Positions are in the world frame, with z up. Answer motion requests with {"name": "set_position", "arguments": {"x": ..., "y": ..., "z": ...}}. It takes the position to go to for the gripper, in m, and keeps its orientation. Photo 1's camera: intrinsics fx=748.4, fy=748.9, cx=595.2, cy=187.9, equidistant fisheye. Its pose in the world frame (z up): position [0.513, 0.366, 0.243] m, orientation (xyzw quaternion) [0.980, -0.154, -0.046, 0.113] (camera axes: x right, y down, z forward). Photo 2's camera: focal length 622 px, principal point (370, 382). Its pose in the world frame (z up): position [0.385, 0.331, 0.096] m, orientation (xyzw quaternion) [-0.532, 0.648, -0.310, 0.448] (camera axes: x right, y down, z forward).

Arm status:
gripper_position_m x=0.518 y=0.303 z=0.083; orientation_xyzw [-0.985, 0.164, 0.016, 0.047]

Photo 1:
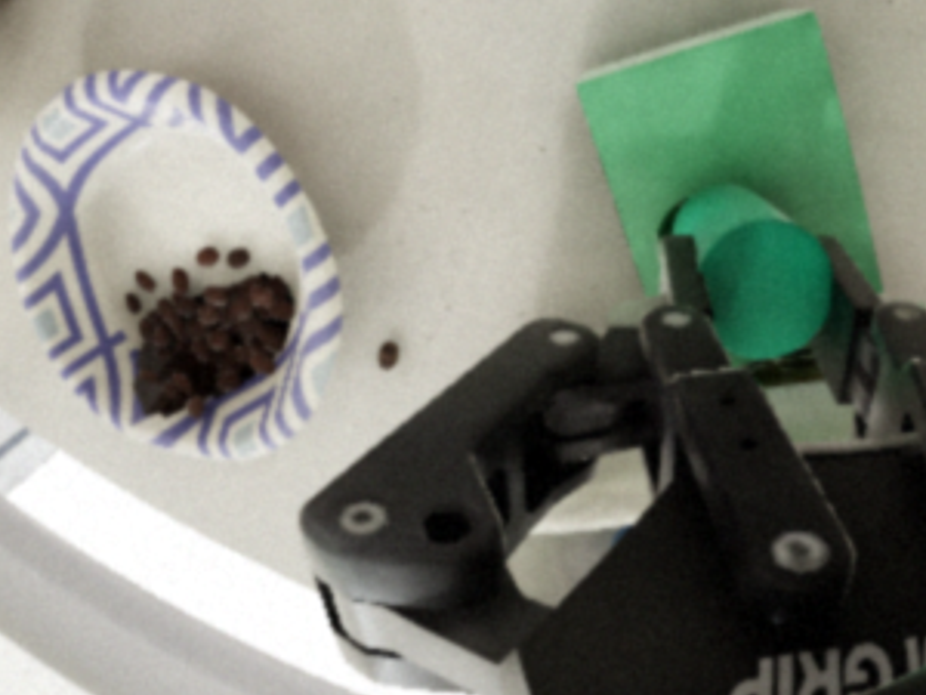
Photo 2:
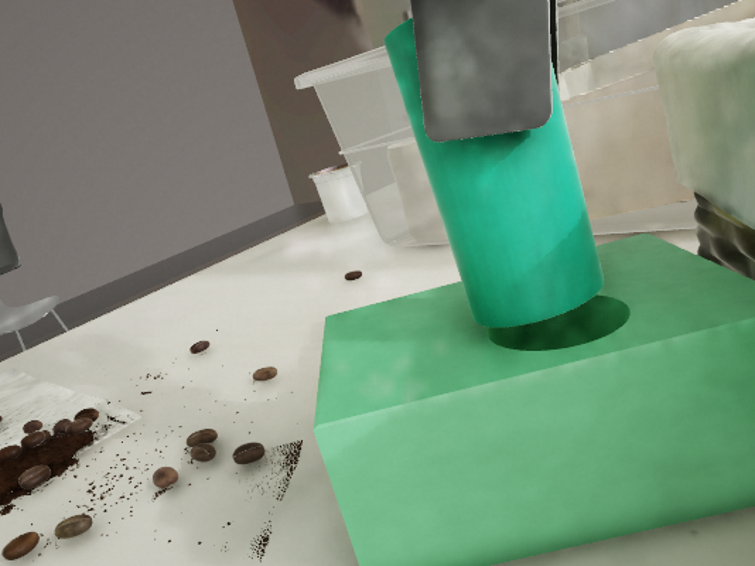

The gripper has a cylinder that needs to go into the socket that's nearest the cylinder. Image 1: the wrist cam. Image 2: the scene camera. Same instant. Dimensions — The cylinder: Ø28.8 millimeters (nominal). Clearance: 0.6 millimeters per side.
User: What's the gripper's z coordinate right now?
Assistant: 0.083

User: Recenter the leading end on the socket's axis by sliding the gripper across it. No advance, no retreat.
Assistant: {"name": "set_position", "arguments": {"x": 0.513, "y": 0.301, "z": 0.083}}
